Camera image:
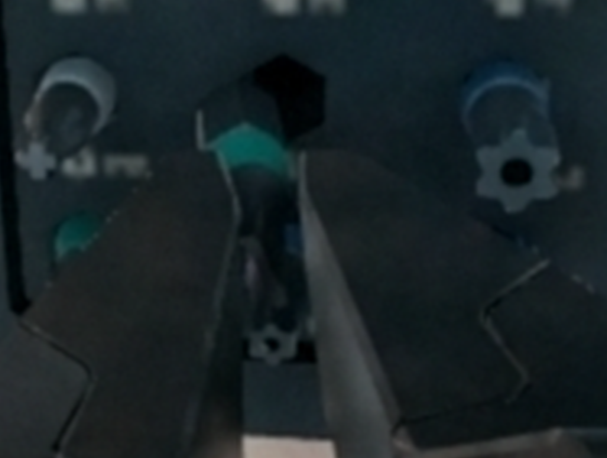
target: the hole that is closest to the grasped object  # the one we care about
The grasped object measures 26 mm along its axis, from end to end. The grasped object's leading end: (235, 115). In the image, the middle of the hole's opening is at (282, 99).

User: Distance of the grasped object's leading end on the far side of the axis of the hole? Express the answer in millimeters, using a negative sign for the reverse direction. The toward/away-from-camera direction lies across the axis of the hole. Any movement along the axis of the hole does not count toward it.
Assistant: 2.0
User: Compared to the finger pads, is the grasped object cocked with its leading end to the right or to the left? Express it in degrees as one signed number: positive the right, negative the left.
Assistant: -1.2
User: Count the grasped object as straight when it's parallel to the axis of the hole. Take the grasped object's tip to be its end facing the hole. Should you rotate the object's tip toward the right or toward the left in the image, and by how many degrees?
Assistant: Toward the right, 11.3°
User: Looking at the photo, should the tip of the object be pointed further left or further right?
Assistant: It should be pointed further right.
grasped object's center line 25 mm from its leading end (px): (264, 267)
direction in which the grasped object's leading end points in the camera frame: [-0.01, -0.43, 0.90]
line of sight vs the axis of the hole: 20.4 degrees
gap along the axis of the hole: 1.3 mm
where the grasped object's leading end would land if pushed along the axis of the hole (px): (237, 110)
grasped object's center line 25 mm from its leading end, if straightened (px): (196, 244)
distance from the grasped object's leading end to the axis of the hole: 4.0 mm
